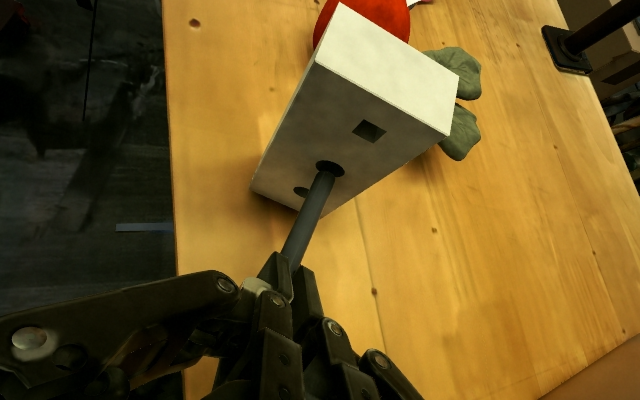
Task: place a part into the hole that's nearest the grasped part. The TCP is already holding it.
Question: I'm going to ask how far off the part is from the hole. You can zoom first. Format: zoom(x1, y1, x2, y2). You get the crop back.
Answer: zoom(270, 130, 390, 250)
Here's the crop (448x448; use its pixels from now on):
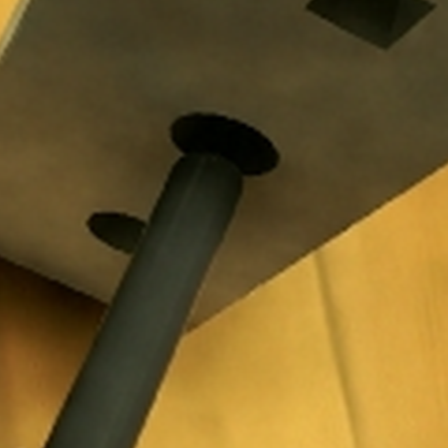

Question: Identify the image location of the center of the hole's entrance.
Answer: [223, 145]

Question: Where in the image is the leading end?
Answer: [213, 168]

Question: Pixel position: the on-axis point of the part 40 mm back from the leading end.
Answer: [116, 391]

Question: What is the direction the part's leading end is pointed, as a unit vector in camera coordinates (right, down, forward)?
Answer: [0.34, -0.80, 0.49]

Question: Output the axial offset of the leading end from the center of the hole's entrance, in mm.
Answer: 2.5 mm

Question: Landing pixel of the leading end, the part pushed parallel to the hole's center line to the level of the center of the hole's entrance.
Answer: [218, 155]

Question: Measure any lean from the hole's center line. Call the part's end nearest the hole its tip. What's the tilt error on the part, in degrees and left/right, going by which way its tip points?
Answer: 4° right

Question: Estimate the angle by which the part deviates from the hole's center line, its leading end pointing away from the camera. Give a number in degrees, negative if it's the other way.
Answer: 6

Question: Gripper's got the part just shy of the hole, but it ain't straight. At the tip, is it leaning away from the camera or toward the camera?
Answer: Away

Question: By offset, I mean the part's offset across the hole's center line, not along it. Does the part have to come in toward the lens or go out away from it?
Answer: in

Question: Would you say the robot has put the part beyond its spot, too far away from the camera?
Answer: Yes
